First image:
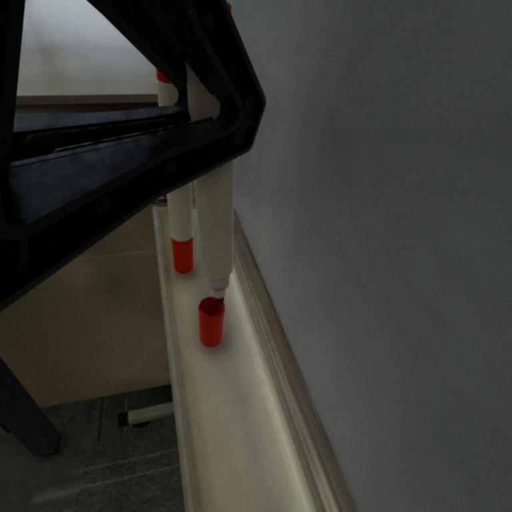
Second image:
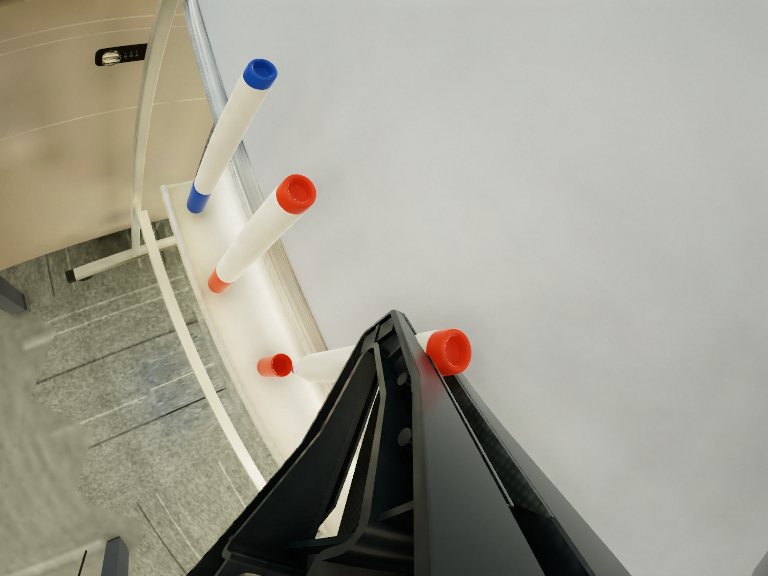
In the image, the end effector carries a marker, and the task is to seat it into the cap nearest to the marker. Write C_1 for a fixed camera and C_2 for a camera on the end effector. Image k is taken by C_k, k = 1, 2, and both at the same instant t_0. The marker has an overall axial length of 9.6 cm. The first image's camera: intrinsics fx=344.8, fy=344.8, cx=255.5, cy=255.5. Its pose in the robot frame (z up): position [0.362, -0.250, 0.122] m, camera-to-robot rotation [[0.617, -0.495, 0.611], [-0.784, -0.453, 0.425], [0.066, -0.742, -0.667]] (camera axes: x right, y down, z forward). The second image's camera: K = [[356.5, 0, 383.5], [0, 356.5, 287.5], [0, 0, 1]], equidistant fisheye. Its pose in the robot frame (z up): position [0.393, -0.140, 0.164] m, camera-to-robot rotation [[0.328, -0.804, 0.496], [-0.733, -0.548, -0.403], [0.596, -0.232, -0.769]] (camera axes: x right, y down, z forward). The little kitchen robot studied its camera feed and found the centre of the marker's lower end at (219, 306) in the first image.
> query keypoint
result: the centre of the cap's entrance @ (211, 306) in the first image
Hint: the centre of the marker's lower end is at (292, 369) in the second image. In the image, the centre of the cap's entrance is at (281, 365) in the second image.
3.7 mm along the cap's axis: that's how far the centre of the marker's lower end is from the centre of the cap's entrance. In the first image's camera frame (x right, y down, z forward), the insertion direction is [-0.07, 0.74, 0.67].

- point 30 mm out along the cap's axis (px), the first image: (209, 250)
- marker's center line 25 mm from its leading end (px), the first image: (217, 258)
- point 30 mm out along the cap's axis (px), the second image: (310, 361)
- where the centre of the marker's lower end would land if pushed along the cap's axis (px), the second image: (289, 370)
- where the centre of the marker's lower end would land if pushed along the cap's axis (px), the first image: (219, 312)
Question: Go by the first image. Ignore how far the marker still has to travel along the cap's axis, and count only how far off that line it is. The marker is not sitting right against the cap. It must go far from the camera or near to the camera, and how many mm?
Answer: Far from the camera, by 3 mm.
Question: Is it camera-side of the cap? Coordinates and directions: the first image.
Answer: Yes.
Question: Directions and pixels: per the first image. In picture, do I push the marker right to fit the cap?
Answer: No
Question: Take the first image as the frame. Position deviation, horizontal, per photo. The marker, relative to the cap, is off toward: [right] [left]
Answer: Right
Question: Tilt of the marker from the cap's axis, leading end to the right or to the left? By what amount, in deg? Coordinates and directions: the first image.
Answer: right, 1°
